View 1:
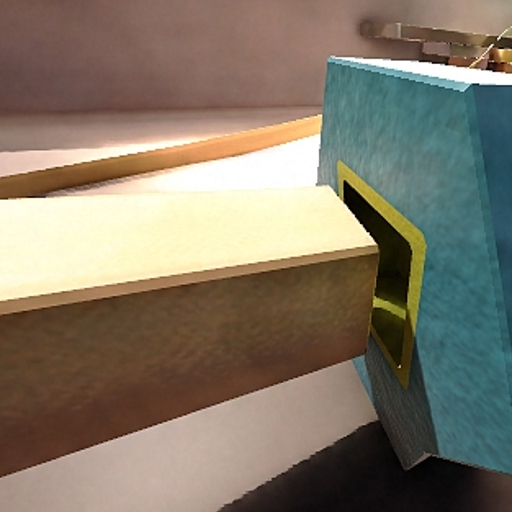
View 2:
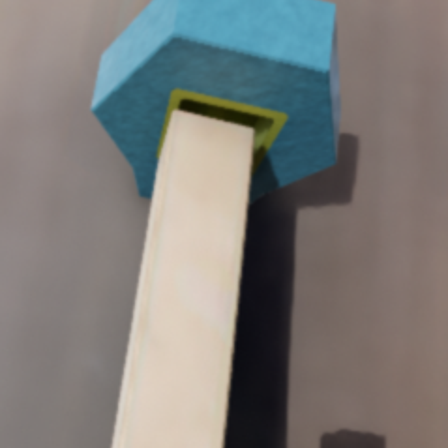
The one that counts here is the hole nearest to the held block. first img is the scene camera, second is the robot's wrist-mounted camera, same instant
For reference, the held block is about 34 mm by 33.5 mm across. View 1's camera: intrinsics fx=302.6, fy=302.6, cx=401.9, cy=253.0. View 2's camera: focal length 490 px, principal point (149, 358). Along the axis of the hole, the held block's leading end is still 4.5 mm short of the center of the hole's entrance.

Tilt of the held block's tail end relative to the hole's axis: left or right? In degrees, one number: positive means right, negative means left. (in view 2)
1
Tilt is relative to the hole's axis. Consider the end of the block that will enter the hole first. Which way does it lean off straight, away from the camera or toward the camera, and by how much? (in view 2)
Away from the camera, 5°
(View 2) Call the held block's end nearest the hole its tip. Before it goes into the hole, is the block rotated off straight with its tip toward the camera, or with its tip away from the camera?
It's rotated with its tip away from the camera.
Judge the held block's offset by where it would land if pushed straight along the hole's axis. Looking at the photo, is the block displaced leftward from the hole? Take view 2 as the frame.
Yes
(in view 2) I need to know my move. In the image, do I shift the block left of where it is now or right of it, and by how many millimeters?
Right of it, 4.6 mm
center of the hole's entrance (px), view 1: (370, 271)
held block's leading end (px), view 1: (348, 267)
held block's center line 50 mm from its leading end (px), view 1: (97, 313)
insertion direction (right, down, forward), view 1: [0.87, -0.23, 0.43]
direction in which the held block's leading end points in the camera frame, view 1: [0.86, -0.15, 0.48]
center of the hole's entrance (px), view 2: (216, 138)
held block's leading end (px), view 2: (203, 146)
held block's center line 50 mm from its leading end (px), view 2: (189, 253)
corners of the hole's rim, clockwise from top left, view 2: (181, 97), (275, 119), (244, 172), (165, 155)
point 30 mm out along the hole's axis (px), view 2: (206, 203)
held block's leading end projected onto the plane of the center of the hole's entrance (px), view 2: (205, 137)
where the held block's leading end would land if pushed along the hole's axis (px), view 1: (363, 263)
